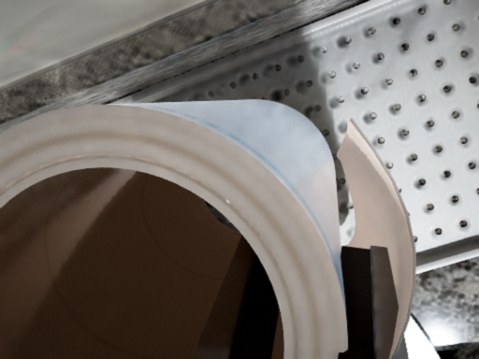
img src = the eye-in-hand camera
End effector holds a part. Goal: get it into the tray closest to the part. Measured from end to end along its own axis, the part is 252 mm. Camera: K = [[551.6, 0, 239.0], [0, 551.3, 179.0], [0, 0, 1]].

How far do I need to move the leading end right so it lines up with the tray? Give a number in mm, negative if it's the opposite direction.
12.9
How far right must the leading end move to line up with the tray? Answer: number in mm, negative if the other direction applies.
12.9
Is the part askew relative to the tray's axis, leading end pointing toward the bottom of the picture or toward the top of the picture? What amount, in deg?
Up, 1 deg
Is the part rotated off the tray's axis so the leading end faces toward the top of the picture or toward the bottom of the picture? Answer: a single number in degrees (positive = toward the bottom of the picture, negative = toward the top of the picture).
-1
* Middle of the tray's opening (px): (275, 180)
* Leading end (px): (256, 180)
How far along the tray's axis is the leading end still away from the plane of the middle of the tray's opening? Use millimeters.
Hard to tell when looking along the axis: roughly 0 to 36 mm. A look from the side would help.
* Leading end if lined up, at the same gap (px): (275, 181)
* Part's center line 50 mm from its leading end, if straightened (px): (244, 191)
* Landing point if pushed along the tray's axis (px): (256, 180)
